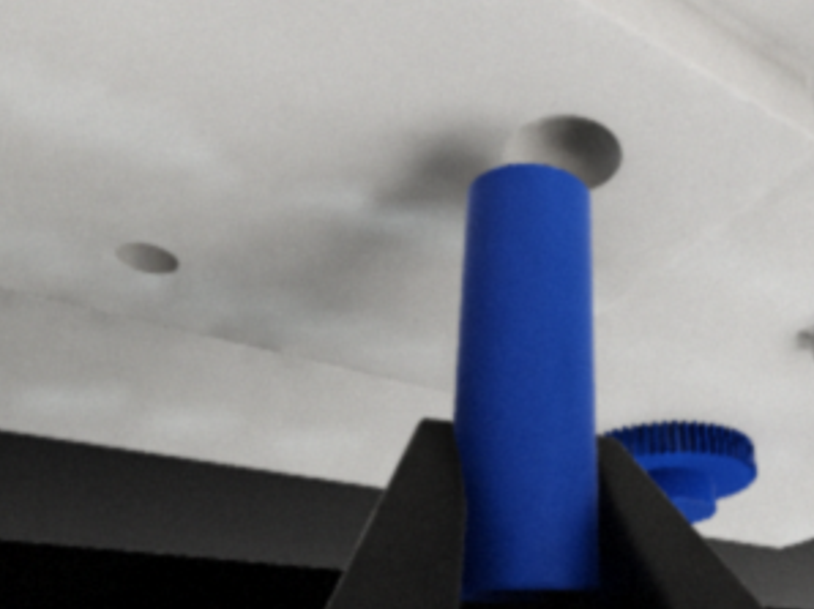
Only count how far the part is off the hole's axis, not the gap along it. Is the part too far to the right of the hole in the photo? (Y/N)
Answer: N
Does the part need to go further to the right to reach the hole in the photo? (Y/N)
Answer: Y
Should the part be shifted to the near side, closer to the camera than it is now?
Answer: No
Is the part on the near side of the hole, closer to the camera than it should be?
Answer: Yes
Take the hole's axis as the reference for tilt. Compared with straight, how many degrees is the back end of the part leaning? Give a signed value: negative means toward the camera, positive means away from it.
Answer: +5°
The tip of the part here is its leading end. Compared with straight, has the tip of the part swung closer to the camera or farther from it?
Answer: closer
